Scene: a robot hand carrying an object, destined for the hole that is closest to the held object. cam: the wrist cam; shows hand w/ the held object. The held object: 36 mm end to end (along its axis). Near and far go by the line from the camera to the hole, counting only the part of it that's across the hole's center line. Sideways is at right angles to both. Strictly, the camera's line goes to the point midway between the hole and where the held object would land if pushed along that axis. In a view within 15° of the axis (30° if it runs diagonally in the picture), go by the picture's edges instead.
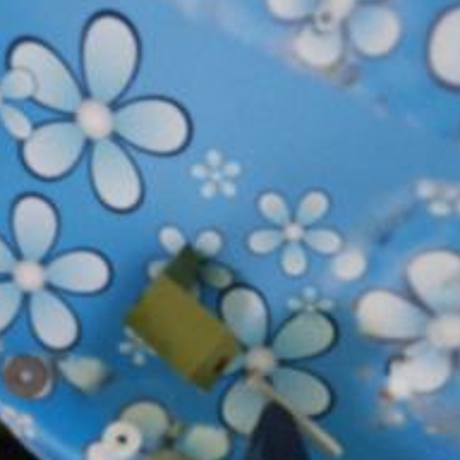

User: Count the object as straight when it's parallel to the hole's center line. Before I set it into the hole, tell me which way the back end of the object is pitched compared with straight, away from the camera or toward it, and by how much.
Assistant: Away from the camera by 16°
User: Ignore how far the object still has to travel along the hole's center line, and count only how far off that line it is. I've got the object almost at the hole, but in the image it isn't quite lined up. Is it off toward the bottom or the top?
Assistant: top
